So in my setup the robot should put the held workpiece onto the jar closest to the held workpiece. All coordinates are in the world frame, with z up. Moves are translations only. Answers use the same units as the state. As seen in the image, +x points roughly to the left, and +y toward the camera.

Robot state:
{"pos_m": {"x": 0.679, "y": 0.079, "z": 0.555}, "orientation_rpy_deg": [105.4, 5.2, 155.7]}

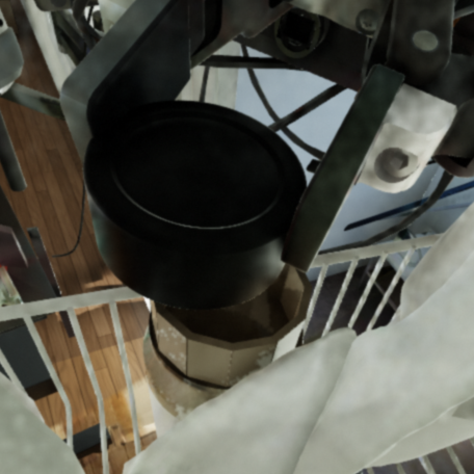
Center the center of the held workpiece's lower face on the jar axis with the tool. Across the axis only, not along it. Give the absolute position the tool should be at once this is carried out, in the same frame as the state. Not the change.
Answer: {"x": 0.669, "y": 0.087, "z": 0.555}
